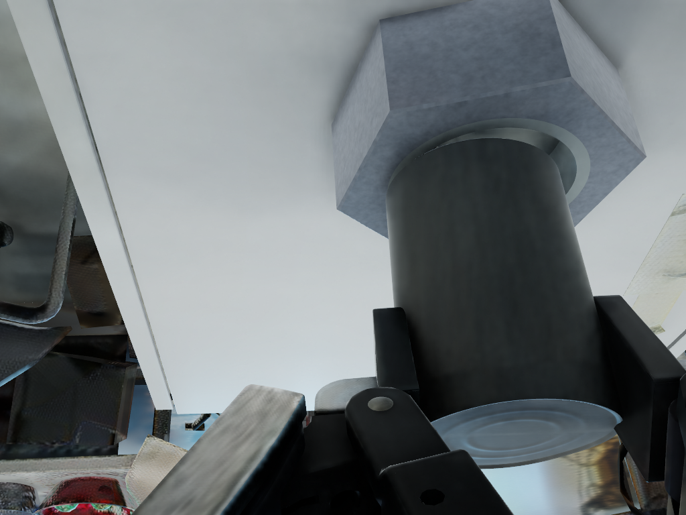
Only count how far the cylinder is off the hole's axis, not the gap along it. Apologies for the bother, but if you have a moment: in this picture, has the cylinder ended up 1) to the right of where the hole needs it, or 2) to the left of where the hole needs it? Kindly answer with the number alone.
2
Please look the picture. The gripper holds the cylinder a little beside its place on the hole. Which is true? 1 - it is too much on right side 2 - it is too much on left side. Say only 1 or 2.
2
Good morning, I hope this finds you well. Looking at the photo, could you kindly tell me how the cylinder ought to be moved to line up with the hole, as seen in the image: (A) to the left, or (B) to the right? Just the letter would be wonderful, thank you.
B
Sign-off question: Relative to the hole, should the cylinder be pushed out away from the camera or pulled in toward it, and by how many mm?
Out away from the camera, 4.7 mm
